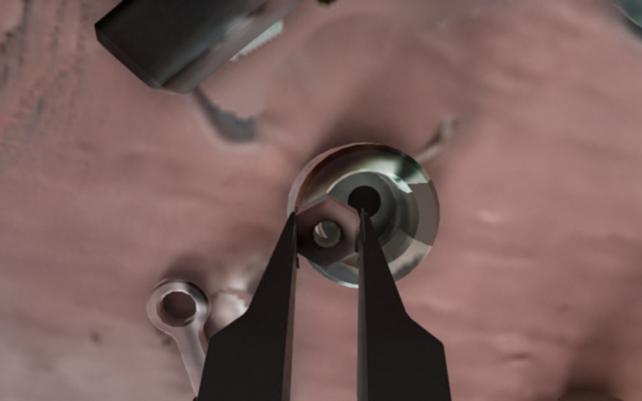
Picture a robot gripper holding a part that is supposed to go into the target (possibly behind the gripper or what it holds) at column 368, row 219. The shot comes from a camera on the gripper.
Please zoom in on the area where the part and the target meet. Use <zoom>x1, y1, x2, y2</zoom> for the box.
<zoom>180, 90, 470, 380</zoom>
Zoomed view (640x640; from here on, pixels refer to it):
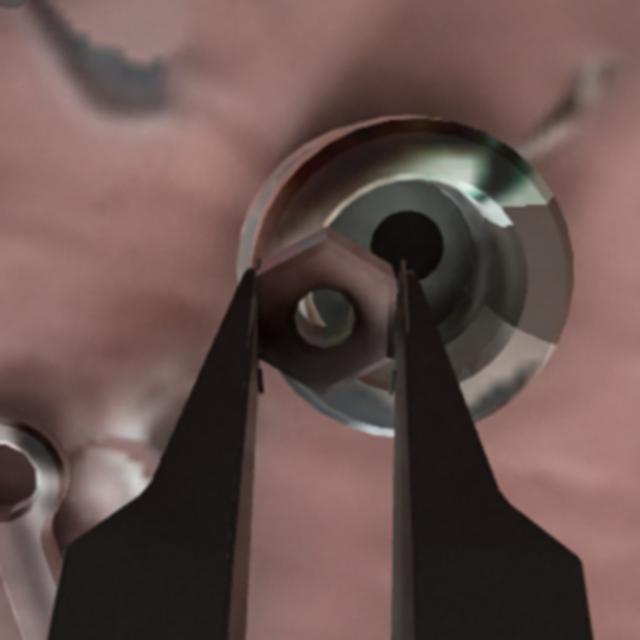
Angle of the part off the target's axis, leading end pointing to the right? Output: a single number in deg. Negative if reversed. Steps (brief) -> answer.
Leading end at (325, 297)
10 mm back along its center line: (324, 320)
If it were straight, that would be at (333, 321)
The difference has a component of 8.3 px to the left
At about 10.2 px/mm, that's 8.3 / 10.2 = 0.8 mm
Its back end leans asin(0.8 / 10) = 5° that way, so its leading end points to the right
Answer: 5
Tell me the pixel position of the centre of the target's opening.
(417, 285)
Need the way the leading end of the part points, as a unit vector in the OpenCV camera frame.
[0.02, -0.16, 0.99]
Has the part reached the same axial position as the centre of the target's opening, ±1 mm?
No
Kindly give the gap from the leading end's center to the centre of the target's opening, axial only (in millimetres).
5.4 mm
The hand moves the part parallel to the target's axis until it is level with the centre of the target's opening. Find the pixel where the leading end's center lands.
(321, 287)
